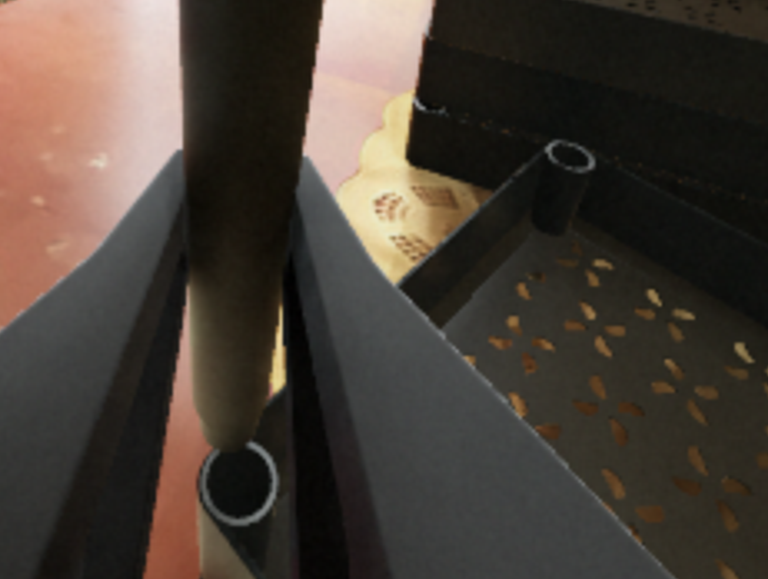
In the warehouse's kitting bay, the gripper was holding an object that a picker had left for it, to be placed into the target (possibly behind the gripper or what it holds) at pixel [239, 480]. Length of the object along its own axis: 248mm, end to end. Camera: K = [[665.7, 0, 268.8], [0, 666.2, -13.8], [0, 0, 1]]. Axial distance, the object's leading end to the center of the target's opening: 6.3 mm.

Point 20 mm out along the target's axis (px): (243, 426)
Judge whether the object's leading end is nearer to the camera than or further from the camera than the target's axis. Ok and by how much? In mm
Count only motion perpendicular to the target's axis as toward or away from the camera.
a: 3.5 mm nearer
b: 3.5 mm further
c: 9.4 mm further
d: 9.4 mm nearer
c
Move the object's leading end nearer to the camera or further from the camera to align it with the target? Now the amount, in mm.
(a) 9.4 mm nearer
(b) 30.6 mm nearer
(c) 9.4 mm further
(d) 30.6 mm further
a
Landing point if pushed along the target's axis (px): (227, 435)
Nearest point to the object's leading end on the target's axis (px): (240, 464)
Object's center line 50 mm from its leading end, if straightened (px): (238, 266)
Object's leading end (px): (228, 419)
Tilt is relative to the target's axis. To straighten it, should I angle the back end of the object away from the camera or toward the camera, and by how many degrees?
Away from the camera, 11.8 degrees
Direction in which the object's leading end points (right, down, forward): [-0.06, 0.78, 0.62]
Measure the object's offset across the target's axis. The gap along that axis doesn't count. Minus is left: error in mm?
-3.3 mm
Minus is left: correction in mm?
3.3 mm
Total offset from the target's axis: 9.9 mm
